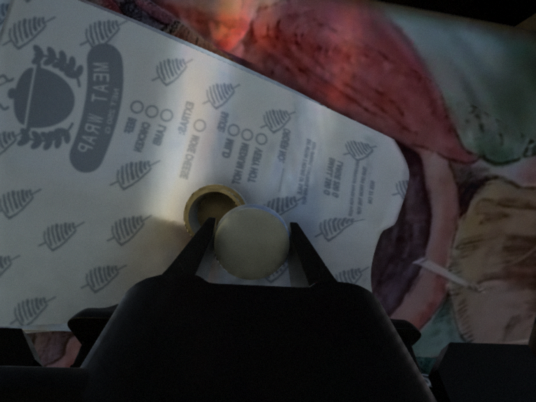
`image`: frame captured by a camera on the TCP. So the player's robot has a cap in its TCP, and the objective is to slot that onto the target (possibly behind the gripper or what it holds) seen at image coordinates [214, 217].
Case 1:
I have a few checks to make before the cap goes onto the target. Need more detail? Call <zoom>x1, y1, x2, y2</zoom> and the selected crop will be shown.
<zoom>190, 130, 390, 330</zoom>
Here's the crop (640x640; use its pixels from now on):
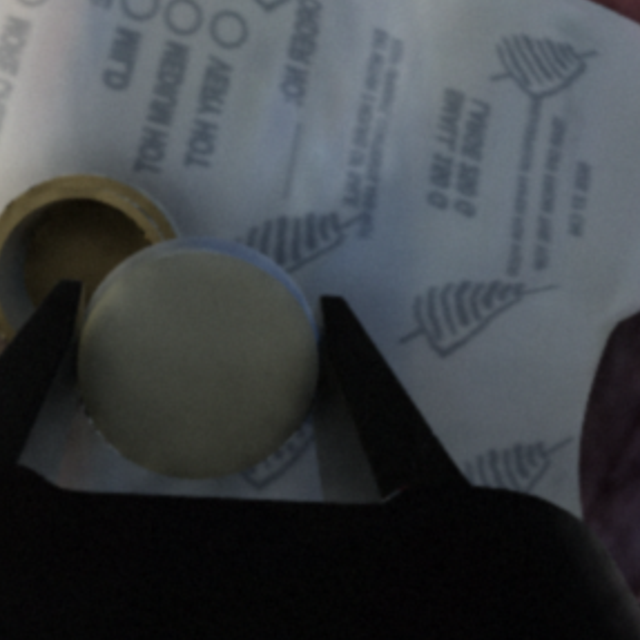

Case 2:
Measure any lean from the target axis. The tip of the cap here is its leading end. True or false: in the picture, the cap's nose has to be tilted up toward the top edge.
False

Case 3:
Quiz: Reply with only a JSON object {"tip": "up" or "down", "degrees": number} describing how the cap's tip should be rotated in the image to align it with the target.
{"tip": "down", "degrees": 11}

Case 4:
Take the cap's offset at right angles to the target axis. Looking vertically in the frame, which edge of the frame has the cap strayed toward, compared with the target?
The bottom edge

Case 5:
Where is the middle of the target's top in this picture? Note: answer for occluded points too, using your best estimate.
x=77, y=279

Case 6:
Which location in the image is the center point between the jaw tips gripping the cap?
x=191, y=307

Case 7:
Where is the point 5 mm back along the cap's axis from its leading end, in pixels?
x=198, y=361

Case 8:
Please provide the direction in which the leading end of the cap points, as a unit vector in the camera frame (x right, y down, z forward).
[-0.06, -0.23, 0.97]

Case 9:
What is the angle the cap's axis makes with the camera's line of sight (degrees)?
20 degrees

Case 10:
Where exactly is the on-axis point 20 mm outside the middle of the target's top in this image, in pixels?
x=60, y=290

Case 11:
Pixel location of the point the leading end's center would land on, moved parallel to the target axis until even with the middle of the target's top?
x=200, y=336

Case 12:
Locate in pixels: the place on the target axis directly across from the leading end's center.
x=63, y=288
